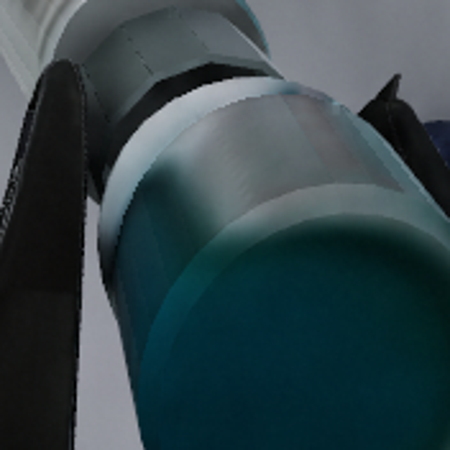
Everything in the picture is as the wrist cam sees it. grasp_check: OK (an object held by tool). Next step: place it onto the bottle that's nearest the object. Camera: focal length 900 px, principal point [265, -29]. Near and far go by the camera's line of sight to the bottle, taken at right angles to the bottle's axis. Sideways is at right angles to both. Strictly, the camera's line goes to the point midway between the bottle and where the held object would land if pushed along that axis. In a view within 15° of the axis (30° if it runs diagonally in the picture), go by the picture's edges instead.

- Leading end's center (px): [251, 248]
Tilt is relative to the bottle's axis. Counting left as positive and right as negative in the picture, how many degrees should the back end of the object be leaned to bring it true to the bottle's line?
-7.0°
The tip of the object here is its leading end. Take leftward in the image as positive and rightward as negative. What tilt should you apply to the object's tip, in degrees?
7.0°
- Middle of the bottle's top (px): [209, 161]
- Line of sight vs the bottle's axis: 32.6°
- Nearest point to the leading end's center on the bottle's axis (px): [257, 240]
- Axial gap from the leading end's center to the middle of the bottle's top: 19 mm
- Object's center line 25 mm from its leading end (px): [309, 414]
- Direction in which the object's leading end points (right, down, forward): [-0.22, -0.30, 0.93]
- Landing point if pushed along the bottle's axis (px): [204, 169]
